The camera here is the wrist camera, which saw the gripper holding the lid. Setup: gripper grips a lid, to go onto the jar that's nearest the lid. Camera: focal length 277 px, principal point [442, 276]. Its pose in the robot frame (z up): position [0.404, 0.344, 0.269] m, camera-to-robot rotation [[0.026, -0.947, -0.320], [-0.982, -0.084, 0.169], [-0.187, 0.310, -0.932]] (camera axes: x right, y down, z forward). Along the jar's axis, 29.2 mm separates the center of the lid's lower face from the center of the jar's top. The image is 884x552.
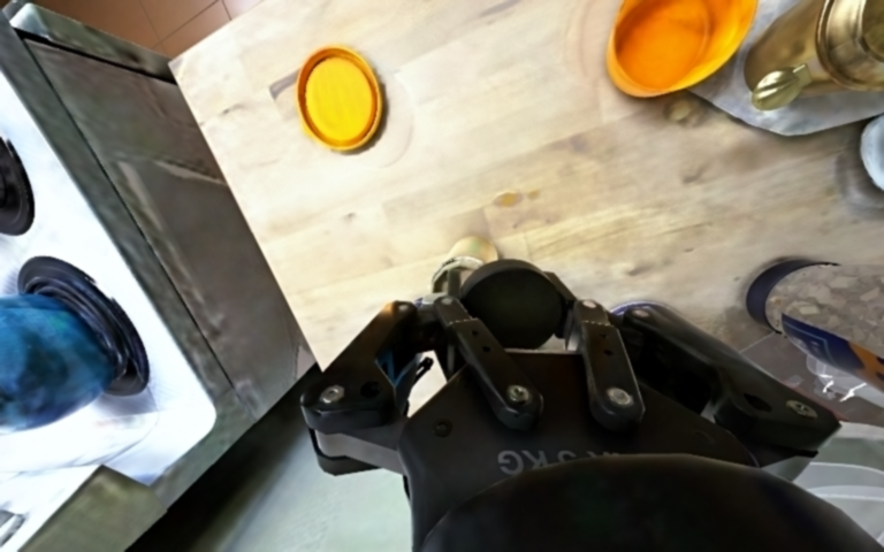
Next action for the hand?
Swing the lid's back end 9 deg left and 4 deg toward the camera, pivoting on its leading end. Move the lid 25 mm left and 12 mm away from the camera. Then push it straight on.
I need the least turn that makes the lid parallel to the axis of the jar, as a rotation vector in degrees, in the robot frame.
[-9, 4, 0]
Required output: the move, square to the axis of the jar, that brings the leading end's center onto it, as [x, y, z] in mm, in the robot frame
[-10.6, 25.2, 0.0]
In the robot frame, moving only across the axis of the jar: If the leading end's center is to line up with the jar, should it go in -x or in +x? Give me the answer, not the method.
-x
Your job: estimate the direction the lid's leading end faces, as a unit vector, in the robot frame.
[0.07, 0.15, -0.99]
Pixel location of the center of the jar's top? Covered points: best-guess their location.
[462, 296]
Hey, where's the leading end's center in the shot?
[505, 303]
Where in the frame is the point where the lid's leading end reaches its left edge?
[457, 299]
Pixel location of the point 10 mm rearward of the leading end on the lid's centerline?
[508, 313]
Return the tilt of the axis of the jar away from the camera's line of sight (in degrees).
23 deg
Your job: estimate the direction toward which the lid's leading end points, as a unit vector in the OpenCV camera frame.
[0.04, -0.38, 0.92]
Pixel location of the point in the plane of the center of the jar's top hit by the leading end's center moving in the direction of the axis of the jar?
[504, 284]
